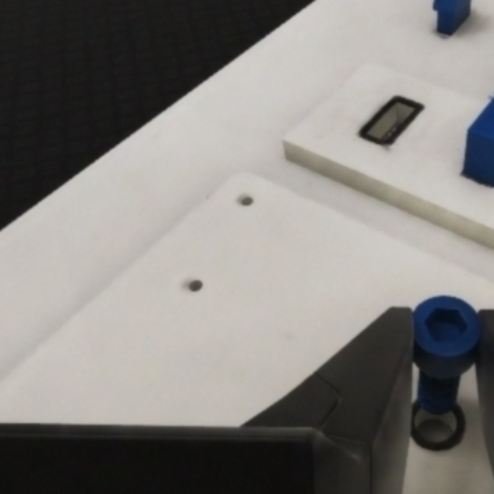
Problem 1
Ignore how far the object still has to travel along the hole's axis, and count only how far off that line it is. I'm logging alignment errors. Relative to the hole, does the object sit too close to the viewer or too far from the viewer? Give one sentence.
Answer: It sits too far from the viewer.
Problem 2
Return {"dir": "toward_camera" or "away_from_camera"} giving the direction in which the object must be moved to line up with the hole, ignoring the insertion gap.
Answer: {"dir": "toward_camera"}
